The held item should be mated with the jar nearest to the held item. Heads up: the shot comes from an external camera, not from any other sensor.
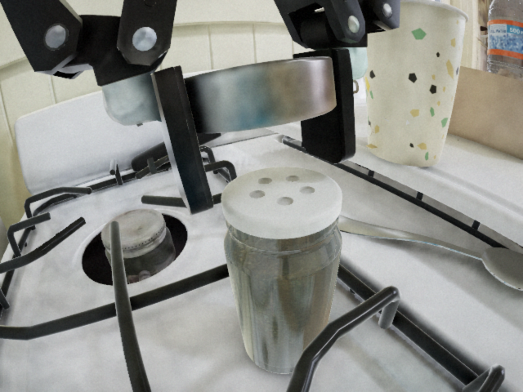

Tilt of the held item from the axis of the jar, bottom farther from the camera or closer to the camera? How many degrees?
closer, 1 deg
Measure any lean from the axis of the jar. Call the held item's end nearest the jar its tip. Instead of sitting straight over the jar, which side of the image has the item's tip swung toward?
Right
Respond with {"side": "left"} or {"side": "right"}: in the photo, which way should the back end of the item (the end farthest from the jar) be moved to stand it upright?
{"side": "right"}
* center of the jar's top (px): [281, 188]
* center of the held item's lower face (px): [260, 112]
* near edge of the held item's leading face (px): [257, 129]
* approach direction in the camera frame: [0.06, 0.88, 0.47]
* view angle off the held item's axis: 81 deg
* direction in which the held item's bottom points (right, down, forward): [0.15, 0.88, 0.46]
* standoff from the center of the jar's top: 24.6 mm
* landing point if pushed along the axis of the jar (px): [265, 188]
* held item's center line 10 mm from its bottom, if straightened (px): [258, 78]
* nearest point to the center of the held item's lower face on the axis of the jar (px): [278, 111]
